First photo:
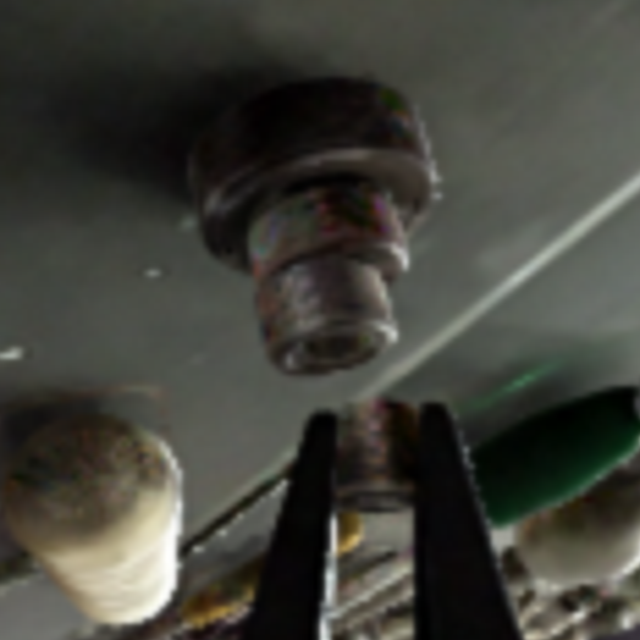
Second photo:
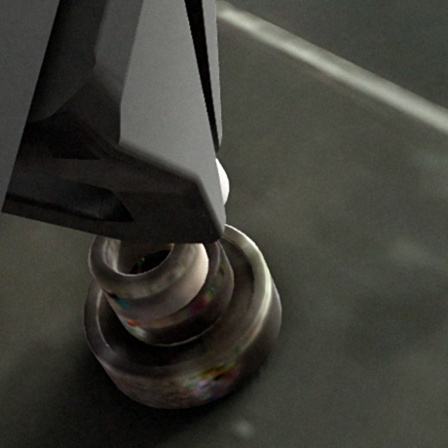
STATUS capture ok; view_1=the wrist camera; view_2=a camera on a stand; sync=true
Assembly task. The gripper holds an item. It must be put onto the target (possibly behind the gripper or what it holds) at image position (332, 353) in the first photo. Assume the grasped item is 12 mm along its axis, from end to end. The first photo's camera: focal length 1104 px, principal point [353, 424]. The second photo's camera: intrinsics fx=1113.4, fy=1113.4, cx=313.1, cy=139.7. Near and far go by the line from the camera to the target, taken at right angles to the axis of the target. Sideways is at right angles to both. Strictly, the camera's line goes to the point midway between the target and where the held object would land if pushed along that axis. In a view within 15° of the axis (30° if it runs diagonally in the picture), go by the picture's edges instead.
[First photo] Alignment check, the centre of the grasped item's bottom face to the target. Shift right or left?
Left
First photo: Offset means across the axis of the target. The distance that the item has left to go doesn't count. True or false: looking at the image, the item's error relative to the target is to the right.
True
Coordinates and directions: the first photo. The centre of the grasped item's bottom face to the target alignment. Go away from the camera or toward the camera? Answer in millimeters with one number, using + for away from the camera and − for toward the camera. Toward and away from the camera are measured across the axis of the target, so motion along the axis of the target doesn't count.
-9
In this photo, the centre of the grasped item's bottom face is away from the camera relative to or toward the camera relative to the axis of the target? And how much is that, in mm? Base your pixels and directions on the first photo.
Away, 9 mm
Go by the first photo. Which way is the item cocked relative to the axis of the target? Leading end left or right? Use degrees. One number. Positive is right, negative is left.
14
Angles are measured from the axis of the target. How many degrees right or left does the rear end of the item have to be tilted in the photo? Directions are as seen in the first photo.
14° right.
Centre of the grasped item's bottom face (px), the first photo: [378, 411]
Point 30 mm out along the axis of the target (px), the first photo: [388, 595]
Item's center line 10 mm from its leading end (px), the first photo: [377, 487]
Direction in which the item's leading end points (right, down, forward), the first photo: [0.02, -0.95, 0.30]
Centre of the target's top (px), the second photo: [138, 242]
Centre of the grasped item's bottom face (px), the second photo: [191, 195]
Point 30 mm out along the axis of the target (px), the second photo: [59, 104]
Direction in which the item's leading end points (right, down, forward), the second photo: [0.22, 0.45, 0.87]
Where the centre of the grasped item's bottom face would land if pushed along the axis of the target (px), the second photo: [202, 218]
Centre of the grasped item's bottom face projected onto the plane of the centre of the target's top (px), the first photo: [368, 372]
